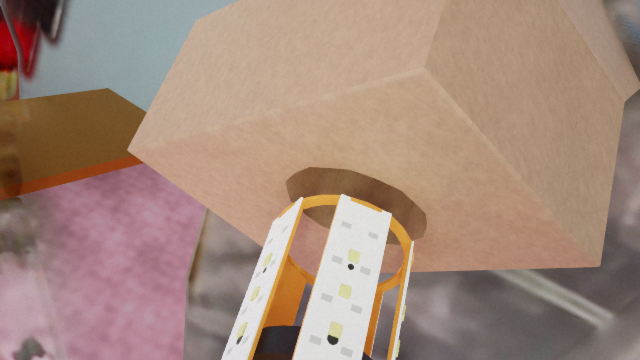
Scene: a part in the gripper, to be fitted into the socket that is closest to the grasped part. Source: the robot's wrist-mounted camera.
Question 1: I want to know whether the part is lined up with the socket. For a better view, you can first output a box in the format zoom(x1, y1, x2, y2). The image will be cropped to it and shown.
zoom(200, 50, 510, 360)
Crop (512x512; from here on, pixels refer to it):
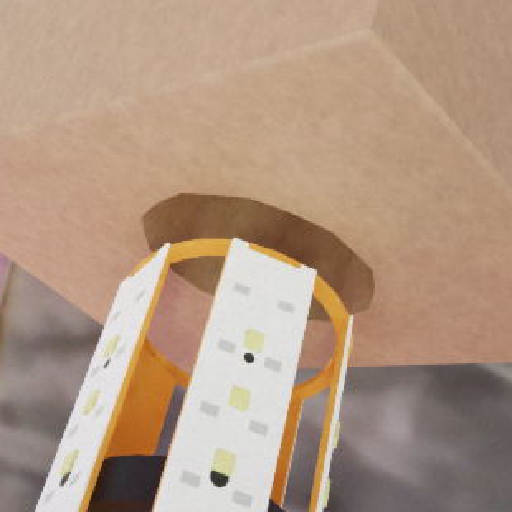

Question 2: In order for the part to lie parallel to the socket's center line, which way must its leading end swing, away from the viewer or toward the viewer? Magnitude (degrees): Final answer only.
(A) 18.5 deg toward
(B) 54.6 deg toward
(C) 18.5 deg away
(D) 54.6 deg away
A

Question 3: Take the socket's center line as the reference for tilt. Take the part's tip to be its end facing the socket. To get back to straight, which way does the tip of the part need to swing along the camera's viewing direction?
Toward the camera

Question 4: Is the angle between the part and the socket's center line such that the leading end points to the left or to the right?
left

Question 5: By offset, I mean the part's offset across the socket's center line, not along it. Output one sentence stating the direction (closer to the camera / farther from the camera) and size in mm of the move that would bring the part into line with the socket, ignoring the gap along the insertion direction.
Move it 1.7 mm farther from the camera.

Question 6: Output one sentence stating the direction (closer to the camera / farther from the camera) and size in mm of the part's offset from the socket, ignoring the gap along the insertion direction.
The part is 1.7 mm closer to the camera.

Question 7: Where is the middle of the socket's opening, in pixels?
[256, 261]

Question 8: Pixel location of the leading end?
[235, 324]

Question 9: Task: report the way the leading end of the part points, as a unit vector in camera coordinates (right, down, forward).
[0.22, -0.67, 0.71]

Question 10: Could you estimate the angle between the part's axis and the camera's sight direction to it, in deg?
49.2 deg

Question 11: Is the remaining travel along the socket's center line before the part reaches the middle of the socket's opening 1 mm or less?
no

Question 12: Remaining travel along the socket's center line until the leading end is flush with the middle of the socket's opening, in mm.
13.0 mm

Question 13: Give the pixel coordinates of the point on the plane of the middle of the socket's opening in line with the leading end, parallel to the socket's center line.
[258, 257]
